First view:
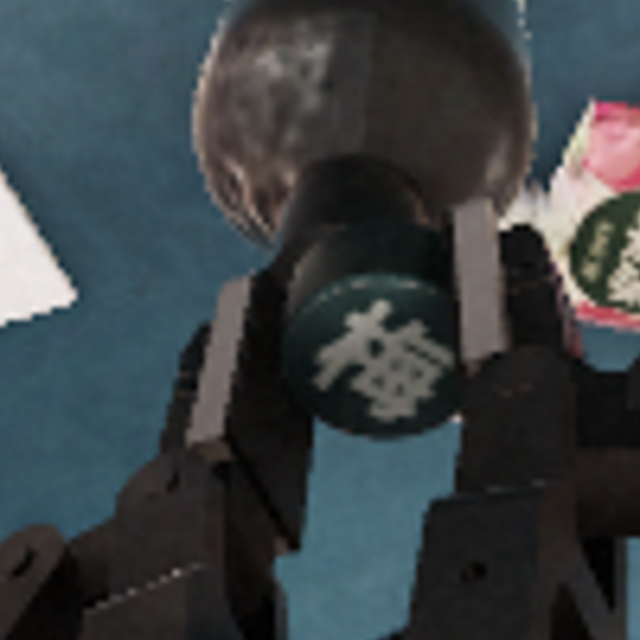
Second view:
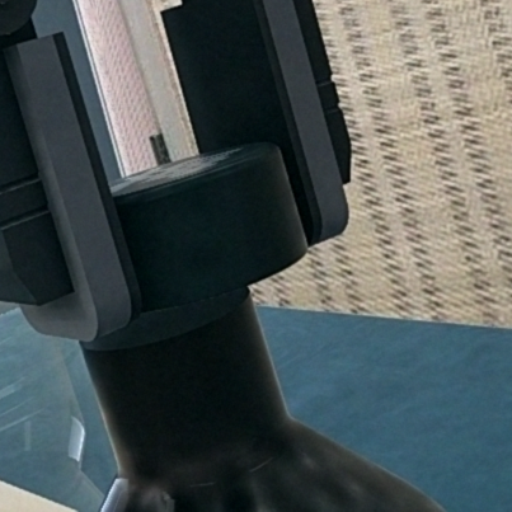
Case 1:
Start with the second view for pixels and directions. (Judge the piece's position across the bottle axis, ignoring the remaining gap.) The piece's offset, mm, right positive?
6.3 mm
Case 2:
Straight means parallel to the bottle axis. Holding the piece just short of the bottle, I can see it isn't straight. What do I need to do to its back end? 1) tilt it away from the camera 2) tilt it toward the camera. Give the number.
2
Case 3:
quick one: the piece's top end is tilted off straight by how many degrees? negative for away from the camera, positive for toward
-2°
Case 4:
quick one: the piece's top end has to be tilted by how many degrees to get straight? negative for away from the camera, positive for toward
+2°
